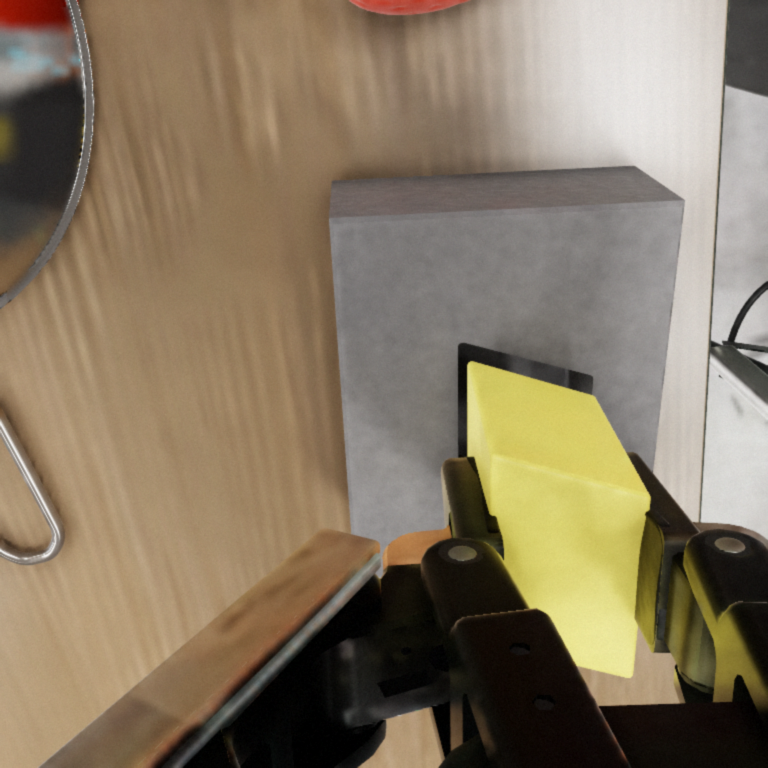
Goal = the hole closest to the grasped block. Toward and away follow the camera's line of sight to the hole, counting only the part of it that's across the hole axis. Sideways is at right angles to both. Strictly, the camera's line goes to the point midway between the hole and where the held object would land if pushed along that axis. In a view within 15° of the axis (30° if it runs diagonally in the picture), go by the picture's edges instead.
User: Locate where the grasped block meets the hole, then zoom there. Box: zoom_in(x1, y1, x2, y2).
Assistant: zoom_in(300, 240, 720, 660)
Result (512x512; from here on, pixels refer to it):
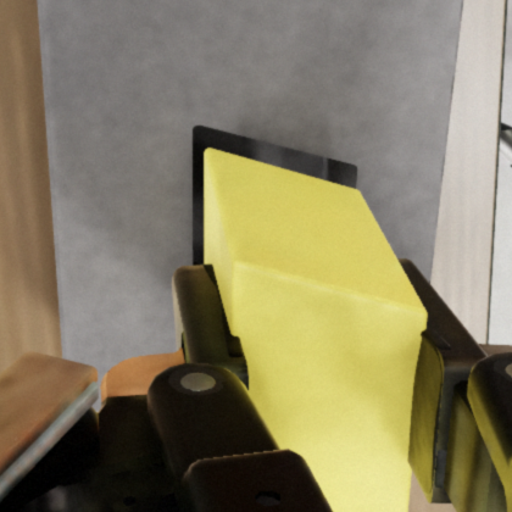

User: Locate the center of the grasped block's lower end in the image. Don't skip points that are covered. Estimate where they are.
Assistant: [279, 268]

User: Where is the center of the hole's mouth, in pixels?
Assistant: [272, 247]

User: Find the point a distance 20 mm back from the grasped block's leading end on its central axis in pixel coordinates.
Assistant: [299, 330]

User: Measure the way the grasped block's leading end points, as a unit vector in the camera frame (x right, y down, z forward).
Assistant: [0.00, -0.40, 0.91]

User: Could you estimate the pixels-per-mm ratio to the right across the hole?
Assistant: 5.5

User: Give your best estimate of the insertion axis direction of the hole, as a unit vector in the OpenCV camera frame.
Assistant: [-0.04, -0.44, 0.90]

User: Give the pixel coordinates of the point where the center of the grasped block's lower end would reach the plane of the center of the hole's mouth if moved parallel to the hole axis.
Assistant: [270, 245]

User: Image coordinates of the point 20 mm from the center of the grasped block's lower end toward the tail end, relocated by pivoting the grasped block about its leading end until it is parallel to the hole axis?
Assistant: [303, 334]

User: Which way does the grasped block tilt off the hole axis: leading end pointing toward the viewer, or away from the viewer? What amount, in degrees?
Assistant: 3° away

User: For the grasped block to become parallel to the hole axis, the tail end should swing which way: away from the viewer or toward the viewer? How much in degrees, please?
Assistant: 3° away

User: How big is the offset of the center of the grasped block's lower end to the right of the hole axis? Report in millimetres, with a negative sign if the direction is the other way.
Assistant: -0.2

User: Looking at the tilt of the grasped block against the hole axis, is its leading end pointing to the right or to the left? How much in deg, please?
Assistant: 1° right

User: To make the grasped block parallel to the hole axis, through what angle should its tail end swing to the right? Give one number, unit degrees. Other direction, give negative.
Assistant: 1

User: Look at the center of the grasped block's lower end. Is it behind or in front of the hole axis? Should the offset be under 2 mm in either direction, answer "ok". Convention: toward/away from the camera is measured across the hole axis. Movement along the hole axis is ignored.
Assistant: ok
